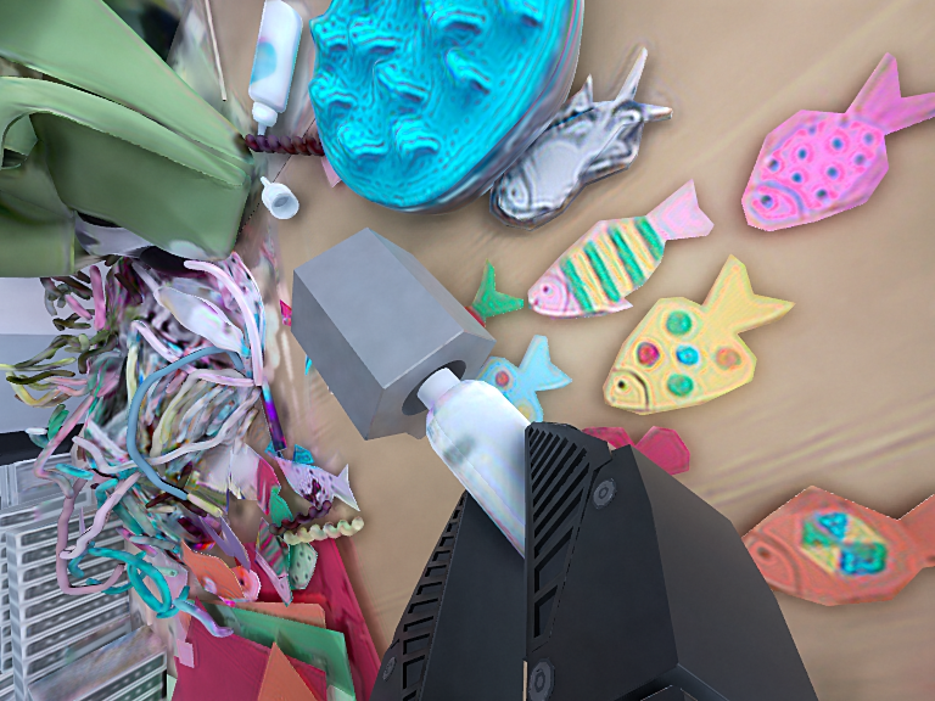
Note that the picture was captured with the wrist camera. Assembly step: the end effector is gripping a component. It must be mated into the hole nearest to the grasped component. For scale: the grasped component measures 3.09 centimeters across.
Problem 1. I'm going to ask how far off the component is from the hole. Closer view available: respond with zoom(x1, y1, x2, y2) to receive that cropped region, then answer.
zoom(330, 320, 590, 580)
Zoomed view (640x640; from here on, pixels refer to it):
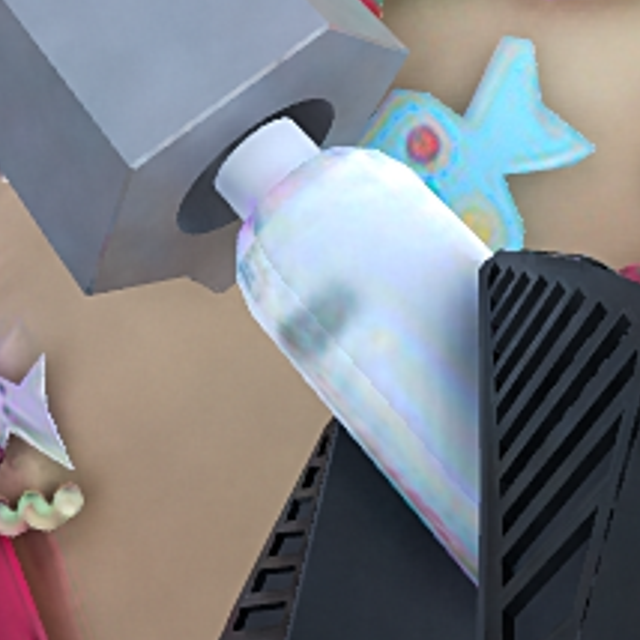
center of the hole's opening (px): [258, 168]
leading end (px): [255, 154]
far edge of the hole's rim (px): [278, 191]
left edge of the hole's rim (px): [182, 232]
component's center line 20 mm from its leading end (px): [341, 251]
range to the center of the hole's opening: 14.4 cm
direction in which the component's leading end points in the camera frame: [-0.66, -0.67, 0.33]
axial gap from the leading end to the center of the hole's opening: 1.5 mm
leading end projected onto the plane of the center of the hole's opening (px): [249, 147]
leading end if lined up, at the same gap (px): [264, 175]
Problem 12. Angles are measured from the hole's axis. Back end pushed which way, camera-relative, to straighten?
Toward the camera.
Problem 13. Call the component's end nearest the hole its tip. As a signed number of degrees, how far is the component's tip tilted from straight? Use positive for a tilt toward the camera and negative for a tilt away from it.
+1.7°
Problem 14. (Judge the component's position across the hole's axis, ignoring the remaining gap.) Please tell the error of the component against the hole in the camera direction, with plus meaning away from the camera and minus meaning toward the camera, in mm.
-10.0 mm
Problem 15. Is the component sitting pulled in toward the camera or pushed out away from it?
Pulled in toward the camera, 10.0 mm.
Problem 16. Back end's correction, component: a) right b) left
b
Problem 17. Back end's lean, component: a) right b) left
a
